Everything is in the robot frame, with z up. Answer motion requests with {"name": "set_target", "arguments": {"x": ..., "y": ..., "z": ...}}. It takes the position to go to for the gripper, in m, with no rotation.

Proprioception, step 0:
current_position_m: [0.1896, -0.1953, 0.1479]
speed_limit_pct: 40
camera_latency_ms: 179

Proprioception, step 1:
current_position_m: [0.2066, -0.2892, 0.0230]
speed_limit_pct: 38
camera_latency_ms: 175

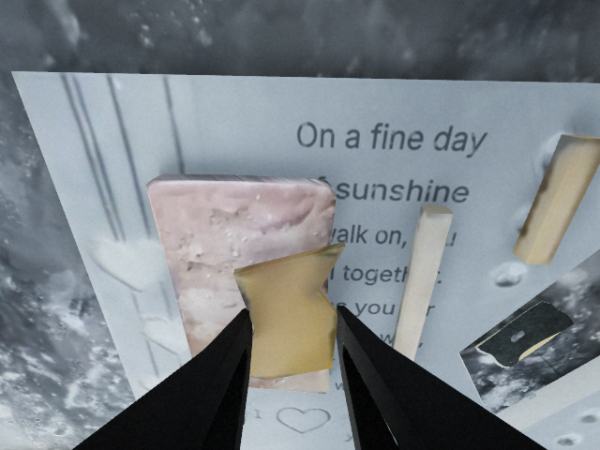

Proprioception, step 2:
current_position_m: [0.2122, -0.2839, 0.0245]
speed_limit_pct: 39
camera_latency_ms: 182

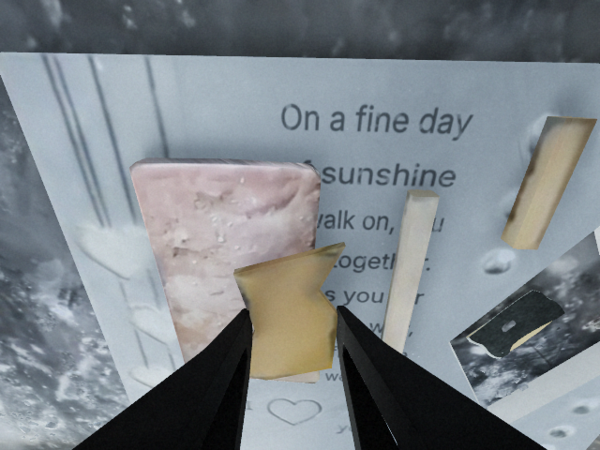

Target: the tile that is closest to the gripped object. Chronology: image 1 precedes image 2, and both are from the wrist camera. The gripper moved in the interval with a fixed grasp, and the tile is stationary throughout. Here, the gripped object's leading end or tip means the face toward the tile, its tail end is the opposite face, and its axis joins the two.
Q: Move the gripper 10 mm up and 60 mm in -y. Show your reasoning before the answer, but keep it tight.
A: Now at [0.2122, -0.2839, 0.0245]
Move by [0.0000, -0.0600, 0.0100]
x: 0.2122 + 0.0000 = 0.2122
y: -0.2839 - 0.0600 = -0.3439
z: 0.0245 + 0.0100 = 0.0345
Answer: {"name": "set_target", "arguments": {"x": 0.2122, "y": -0.3439, "z": 0.0345}}
